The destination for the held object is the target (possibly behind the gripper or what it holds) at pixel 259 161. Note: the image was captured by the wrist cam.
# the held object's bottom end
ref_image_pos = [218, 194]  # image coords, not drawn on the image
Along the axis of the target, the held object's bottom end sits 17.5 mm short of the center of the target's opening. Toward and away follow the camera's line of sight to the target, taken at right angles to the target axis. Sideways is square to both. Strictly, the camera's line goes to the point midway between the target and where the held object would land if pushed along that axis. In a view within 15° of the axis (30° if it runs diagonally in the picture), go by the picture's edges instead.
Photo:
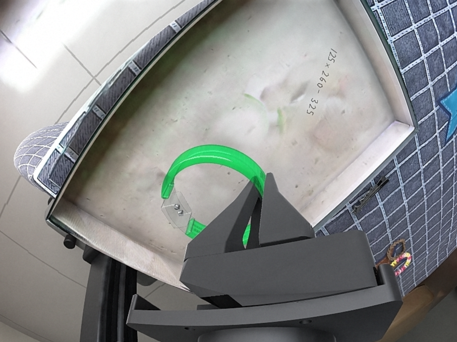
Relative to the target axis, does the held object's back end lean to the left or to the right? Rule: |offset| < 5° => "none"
left
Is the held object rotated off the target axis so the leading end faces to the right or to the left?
right
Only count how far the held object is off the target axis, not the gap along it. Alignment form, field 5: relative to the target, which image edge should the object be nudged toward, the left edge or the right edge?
Right edge
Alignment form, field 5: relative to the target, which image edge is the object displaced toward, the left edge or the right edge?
Left edge
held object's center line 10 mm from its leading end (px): [216, 204]
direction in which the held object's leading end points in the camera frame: [0.03, -0.62, 0.78]
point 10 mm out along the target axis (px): [264, 167]
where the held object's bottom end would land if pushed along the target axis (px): [214, 182]
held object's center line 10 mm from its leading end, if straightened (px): [221, 202]
